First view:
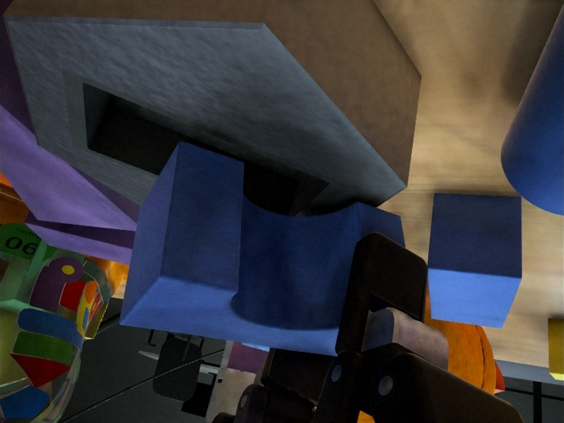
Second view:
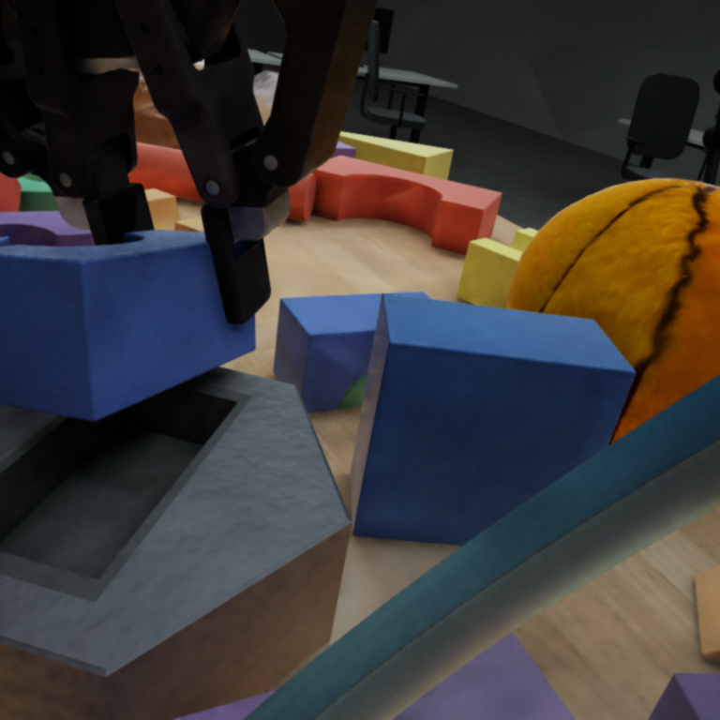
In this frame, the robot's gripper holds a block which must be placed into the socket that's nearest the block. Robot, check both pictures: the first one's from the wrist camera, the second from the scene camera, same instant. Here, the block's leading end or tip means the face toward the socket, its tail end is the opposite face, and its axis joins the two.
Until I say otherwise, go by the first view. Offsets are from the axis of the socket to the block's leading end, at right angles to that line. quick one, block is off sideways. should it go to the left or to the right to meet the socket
to the left
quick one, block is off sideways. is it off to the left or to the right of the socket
to the right
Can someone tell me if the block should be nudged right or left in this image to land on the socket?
It should be nudged left.
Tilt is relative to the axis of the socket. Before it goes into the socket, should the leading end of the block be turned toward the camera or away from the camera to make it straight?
toward
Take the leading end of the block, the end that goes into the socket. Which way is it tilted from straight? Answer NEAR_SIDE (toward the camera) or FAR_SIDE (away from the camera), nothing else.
FAR_SIDE
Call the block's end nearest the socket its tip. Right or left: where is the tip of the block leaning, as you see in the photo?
left
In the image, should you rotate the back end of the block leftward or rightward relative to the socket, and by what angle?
Leftward, 12°
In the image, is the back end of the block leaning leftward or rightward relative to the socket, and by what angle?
Rightward, 12°
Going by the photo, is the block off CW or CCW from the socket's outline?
It's off 9° CW.
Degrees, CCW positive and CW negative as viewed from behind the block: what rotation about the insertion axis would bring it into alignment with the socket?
9°
